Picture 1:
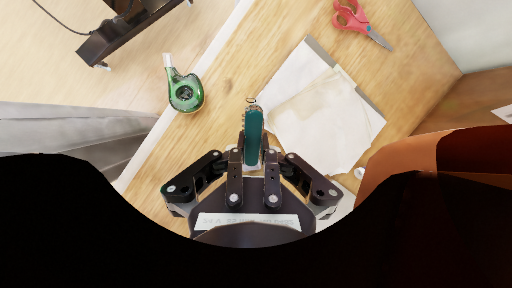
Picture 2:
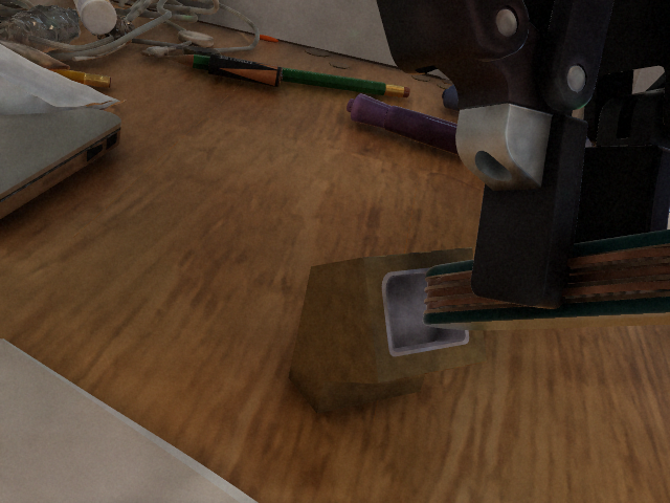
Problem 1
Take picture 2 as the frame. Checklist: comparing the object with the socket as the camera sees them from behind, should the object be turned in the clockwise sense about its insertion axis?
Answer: No
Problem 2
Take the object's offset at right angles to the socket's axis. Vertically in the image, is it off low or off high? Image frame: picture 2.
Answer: High
